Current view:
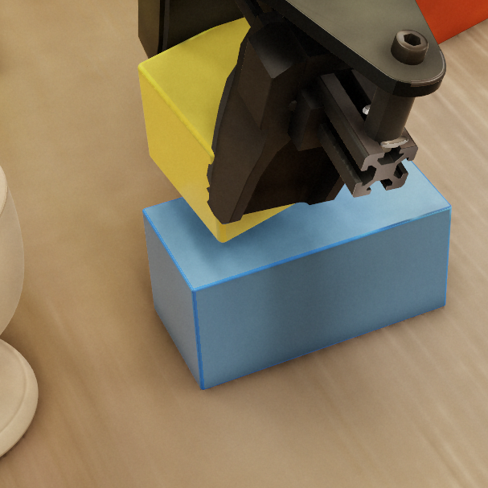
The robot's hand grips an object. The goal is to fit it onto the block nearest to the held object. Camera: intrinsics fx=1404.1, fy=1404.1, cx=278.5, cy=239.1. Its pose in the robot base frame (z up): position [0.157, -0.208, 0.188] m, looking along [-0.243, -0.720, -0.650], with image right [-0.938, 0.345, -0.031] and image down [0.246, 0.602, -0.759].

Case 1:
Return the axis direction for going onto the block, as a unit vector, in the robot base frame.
[0.00, 0.00, -1.00]

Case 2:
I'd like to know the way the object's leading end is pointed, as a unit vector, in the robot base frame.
[-0.07, -0.24, -0.97]

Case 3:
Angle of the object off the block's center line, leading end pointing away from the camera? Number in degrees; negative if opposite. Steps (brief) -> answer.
If it were straight, the object would be seen about 52° from end-on
It's seen about 38° from end-on
Its top leans 52 - 38 = 14° closer to the camera, so its leading end points farther from the camera
=> 14

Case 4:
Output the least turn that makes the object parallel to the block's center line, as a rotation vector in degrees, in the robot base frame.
[14, -4, 0]

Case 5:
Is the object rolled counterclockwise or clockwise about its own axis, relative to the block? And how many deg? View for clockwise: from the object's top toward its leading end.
10° counterclockwise

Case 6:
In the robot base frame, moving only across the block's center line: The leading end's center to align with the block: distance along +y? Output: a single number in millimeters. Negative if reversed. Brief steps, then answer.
Move right ≈ 11.6 mm, along [-0.95, 0.31, 0.00]
Move farther from the camera ≈ -2.8 mm, along [-0.31, -0.95, 0.00]
y: 11.6 × 0.31 + -2.8 × -0.95 = 6.3 mm
=> 6.3

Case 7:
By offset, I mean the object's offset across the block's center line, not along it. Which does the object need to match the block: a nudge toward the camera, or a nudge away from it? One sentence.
It needs a nudge toward the camera.

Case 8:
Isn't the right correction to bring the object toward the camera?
Yes

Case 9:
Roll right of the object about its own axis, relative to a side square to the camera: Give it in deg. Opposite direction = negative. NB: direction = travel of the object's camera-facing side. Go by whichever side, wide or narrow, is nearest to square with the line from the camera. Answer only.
31

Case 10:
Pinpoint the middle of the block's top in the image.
(296, 207)

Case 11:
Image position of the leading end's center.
(241, 168)

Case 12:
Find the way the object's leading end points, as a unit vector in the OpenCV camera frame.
[0.01, 0.57, 0.82]

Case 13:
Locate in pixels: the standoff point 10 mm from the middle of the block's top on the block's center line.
(295, 171)

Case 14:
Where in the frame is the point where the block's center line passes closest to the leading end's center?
(295, 174)

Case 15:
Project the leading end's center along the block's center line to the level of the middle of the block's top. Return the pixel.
(243, 201)

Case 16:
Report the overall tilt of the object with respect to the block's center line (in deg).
14
